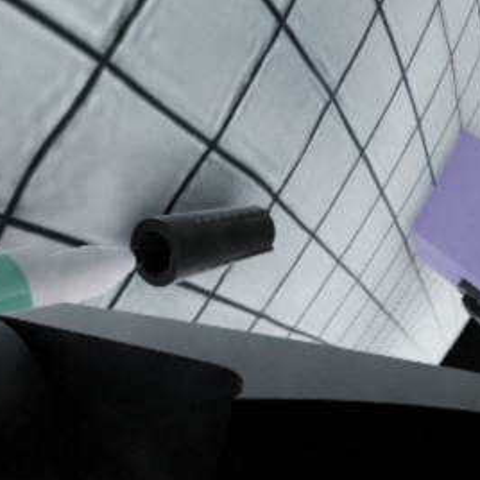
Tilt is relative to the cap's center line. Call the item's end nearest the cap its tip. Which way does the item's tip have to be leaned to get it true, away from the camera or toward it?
Toward
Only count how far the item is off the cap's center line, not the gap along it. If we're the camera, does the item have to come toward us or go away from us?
away from us
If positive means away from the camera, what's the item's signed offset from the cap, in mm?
-4.0 mm
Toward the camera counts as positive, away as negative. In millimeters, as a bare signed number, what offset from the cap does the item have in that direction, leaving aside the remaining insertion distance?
4.0
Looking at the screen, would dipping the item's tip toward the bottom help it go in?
Yes
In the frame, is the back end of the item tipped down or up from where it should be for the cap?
down
